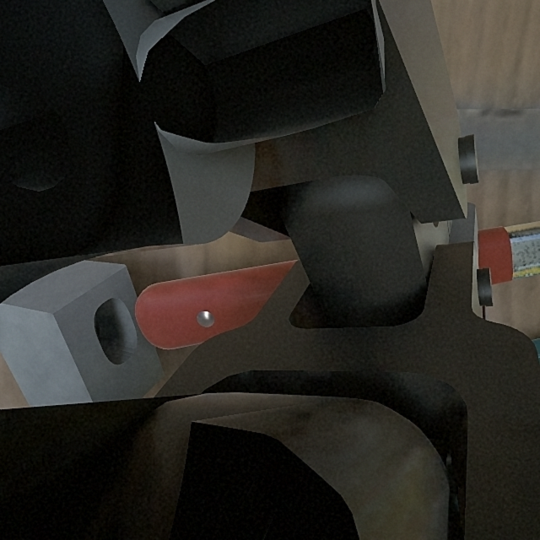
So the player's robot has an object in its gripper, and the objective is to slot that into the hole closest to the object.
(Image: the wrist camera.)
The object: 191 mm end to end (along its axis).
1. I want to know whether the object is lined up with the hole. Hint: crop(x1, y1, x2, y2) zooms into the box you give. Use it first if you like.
crop(70, 200, 330, 460)
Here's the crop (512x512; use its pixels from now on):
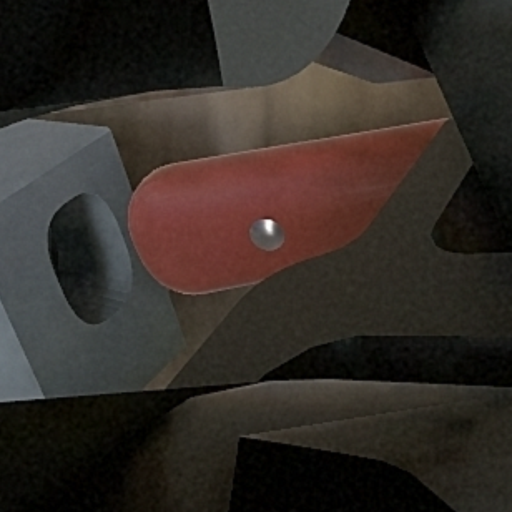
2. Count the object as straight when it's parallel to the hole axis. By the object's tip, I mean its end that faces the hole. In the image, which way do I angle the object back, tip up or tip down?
Tip up
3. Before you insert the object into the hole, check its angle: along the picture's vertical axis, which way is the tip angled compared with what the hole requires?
Down
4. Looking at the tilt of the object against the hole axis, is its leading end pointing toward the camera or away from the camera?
Toward
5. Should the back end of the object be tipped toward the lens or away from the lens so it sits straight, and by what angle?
Toward the lens, 14.1°
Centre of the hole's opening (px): [92, 259]
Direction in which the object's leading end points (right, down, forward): [-0.96, 0.18, 0.22]
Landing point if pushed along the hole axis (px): [102, 230]
